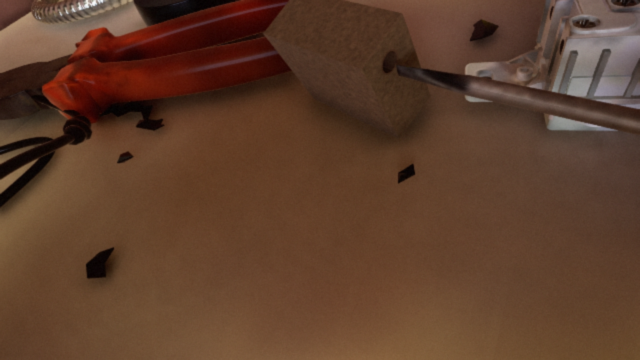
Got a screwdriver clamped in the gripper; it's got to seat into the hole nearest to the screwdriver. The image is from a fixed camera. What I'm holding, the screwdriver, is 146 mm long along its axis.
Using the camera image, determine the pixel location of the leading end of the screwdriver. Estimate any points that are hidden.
(397, 70)
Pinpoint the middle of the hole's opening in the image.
(389, 62)
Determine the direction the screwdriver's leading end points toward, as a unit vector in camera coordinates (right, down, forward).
[-0.78, -0.35, 0.52]
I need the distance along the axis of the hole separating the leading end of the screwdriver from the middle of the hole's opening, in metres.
0.0023 m
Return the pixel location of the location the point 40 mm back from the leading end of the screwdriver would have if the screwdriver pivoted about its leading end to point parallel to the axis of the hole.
(551, 122)
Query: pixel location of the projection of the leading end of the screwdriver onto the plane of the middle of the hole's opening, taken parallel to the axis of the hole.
(391, 67)
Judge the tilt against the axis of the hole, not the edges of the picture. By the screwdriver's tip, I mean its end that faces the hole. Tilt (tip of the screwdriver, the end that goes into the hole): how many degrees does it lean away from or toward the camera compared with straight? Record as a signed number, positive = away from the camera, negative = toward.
-7.3°
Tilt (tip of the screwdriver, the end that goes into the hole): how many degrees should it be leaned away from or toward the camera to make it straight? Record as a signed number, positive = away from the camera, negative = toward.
7.3°
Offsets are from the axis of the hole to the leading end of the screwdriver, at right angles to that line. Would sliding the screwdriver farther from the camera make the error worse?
Yes
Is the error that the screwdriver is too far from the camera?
Yes
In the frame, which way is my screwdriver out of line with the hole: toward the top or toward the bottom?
bottom
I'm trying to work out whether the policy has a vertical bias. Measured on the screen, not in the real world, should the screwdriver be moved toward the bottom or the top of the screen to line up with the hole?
Top
